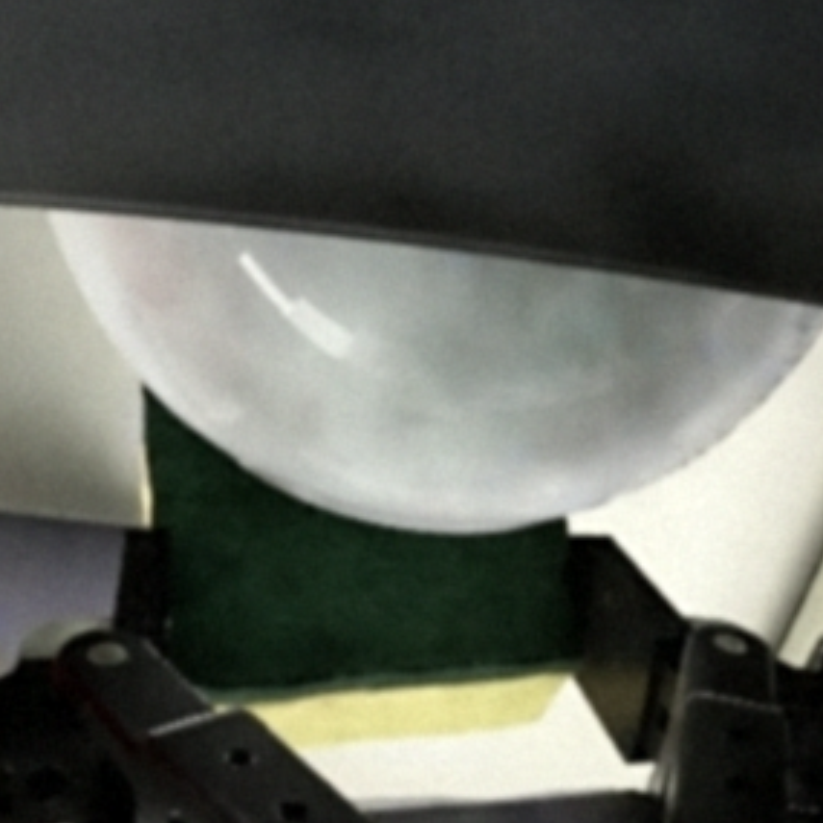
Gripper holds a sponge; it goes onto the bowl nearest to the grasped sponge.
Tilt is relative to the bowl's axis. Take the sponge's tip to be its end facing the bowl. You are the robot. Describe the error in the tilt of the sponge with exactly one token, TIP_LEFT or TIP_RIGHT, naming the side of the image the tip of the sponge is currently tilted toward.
TIP_RIGHT

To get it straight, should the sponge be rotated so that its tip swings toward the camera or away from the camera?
Away from the camera

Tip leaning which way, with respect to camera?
Toward the camera.

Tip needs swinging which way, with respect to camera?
Away from the camera.

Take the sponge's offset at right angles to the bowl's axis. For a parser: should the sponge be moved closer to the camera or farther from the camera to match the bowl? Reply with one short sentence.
It should be moved closer to the camera.

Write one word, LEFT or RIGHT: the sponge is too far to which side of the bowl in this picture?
LEFT

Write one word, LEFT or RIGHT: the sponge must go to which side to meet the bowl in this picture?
RIGHT
